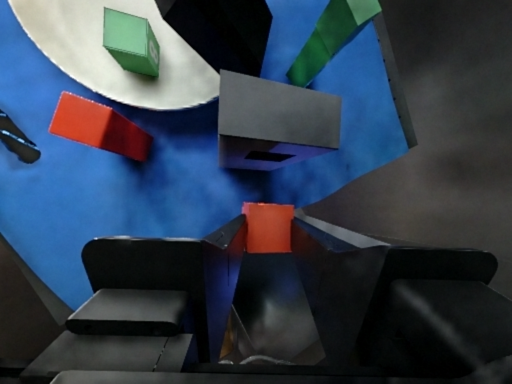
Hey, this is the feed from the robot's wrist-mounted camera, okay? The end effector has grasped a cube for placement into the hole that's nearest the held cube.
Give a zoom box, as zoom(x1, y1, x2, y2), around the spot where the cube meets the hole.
zoom(200, 130, 340, 270)
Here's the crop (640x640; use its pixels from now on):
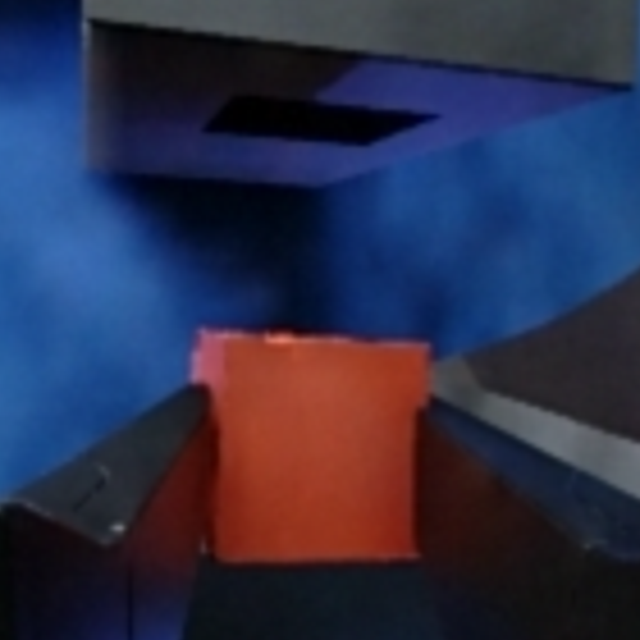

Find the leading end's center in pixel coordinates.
(303, 337)

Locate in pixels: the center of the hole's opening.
(310, 124)

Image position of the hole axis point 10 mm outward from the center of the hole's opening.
(308, 188)

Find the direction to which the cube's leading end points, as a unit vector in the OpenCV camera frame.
[0.06, -1.00, 0.06]

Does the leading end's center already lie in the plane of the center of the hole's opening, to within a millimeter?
No

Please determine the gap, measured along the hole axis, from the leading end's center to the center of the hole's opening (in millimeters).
33.6 mm

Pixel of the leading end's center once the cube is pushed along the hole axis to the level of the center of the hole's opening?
(311, 124)

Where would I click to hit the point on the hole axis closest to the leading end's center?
(302, 337)

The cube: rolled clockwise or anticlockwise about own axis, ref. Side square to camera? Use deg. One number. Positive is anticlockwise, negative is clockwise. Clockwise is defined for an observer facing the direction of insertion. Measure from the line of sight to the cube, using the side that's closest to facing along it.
-17.2

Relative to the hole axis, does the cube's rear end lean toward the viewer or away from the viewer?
Toward

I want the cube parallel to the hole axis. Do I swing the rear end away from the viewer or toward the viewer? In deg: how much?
Away, 5.0°

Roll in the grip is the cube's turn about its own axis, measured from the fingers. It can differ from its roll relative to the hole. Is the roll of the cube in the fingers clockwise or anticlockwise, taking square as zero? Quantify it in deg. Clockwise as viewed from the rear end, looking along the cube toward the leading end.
Clockwise, 12.2°

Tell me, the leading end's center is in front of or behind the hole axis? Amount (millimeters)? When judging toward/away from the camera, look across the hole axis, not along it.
Can't tell exactly from this view: probably between 7.0 mm in front and 8.0 mm behind. A closer look or another angle would help.
